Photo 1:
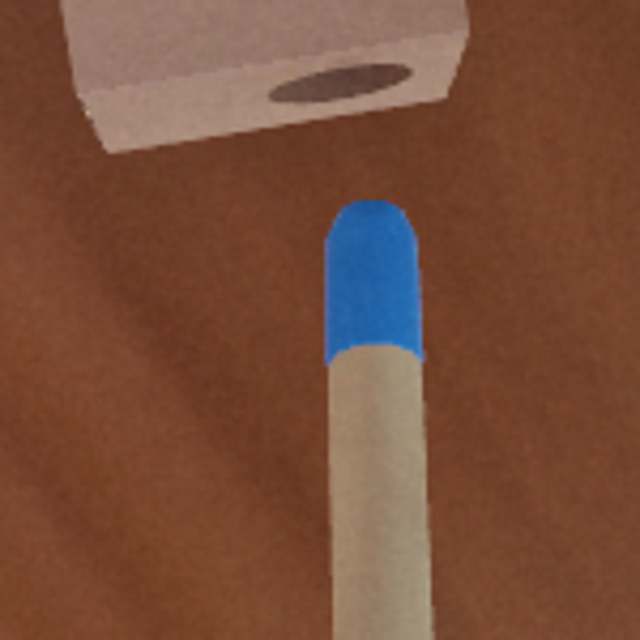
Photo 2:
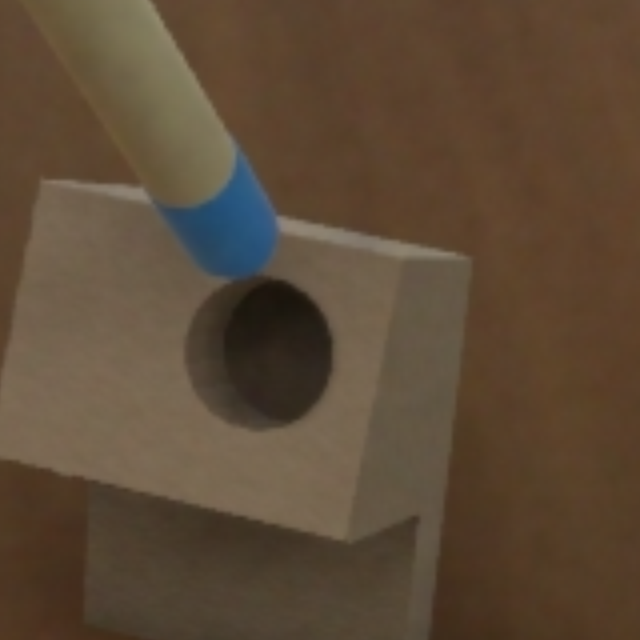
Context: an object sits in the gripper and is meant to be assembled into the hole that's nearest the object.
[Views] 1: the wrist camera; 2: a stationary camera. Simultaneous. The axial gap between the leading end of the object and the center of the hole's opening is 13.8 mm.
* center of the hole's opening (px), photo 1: [340, 84]
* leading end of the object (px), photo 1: [370, 219]
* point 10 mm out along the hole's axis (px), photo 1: [357, 193]
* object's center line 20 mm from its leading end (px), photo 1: [376, 426]
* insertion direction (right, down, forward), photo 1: [-0.16, -0.99, -0.02]
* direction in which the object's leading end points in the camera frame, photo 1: [0.00, -0.91, 0.41]
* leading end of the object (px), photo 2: [240, 247]
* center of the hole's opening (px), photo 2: [258, 353]
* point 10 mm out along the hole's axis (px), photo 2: [227, 357]
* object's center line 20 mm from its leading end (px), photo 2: [167, 130]
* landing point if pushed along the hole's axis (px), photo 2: [282, 247]
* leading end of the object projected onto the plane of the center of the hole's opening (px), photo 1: [345, 60]
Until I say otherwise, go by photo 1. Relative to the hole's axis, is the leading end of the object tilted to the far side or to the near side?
far side
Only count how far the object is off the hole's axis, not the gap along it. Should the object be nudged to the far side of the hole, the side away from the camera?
Yes
